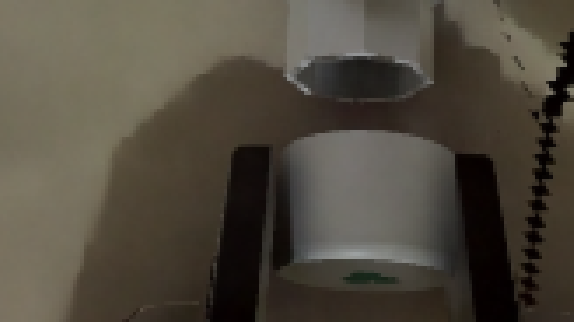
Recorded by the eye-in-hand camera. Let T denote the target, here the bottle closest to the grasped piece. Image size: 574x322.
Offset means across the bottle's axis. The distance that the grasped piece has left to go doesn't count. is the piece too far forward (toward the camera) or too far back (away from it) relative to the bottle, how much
too far back, 5.3 mm

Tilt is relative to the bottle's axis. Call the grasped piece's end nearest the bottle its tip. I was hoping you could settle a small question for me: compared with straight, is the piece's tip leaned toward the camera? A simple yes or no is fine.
No

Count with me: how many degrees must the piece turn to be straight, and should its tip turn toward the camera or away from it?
6 degrees, toward the camera.

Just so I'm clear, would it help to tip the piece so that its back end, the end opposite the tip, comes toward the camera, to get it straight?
No

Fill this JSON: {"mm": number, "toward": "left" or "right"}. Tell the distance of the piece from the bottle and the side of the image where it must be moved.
{"mm": 2.2, "toward": "left"}

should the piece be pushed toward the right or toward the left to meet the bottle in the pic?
toward the left

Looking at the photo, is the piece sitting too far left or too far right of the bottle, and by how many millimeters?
Too far right, 2.2 mm
